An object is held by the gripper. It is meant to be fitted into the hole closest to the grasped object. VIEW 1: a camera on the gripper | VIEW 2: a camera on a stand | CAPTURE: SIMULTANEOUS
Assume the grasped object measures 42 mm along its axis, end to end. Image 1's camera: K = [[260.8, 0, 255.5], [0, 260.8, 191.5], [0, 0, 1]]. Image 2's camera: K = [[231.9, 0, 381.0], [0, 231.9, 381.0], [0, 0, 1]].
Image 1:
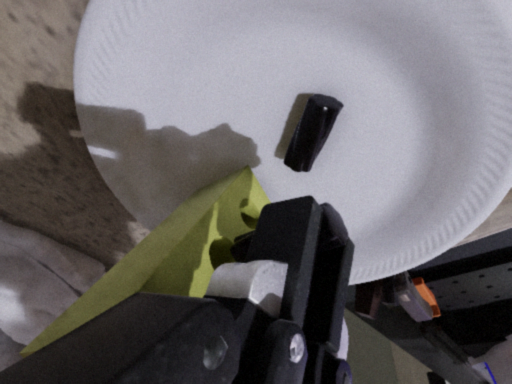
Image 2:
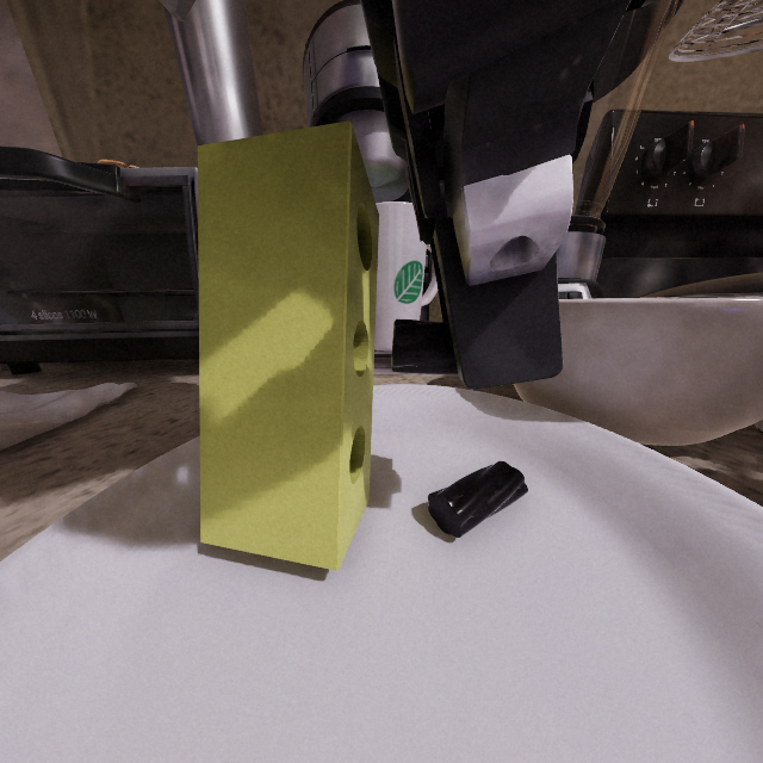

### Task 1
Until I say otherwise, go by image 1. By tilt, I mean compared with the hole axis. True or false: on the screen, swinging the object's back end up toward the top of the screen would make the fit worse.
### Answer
True

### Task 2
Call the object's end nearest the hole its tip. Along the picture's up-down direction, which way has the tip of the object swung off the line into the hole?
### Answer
Downward

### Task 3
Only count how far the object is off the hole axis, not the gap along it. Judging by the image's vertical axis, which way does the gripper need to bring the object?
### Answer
Up
